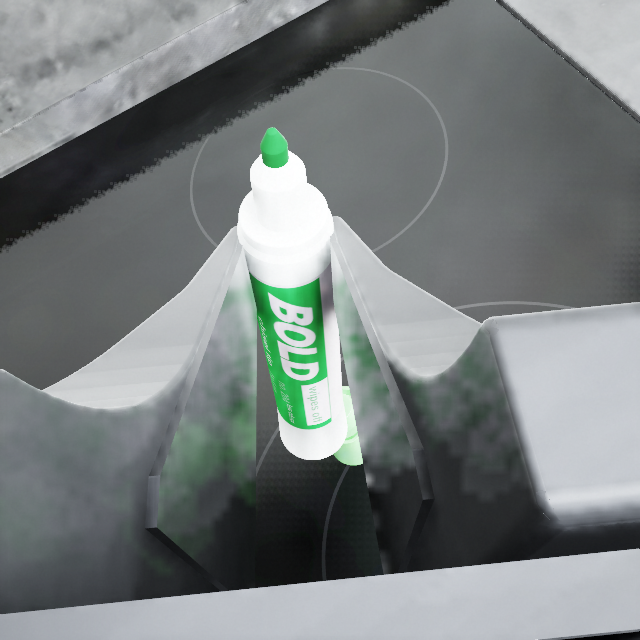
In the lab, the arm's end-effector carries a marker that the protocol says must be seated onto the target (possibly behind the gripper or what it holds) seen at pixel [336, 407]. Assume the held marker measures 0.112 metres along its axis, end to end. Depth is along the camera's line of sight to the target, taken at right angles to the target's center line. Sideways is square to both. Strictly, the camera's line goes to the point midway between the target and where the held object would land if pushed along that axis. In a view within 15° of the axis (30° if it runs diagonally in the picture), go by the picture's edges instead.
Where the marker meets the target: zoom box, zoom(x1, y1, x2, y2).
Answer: zoom(210, 340, 360, 490)
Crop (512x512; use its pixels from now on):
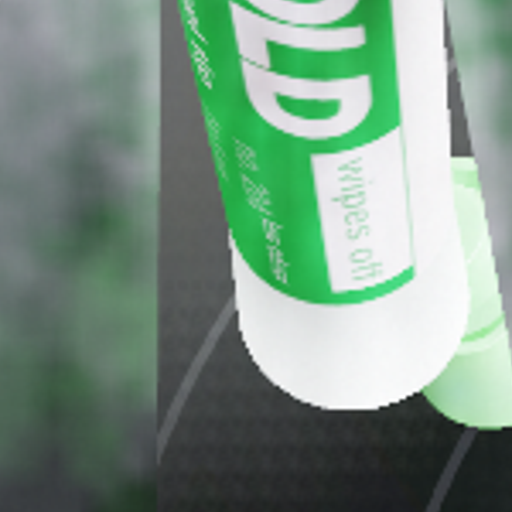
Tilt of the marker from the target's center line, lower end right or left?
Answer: left
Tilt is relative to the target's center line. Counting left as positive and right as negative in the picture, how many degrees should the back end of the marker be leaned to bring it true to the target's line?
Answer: 10°
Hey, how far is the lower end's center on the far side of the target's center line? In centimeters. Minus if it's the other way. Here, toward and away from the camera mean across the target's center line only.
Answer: -0.40
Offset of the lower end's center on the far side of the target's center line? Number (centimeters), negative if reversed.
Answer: -0.40
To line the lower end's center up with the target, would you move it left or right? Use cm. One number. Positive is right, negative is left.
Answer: 0.87
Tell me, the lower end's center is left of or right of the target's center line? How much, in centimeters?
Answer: 0.87 cm left
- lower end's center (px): (353, 302)
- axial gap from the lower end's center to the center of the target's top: 0.34 cm
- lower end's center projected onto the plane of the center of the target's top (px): (363, 317)
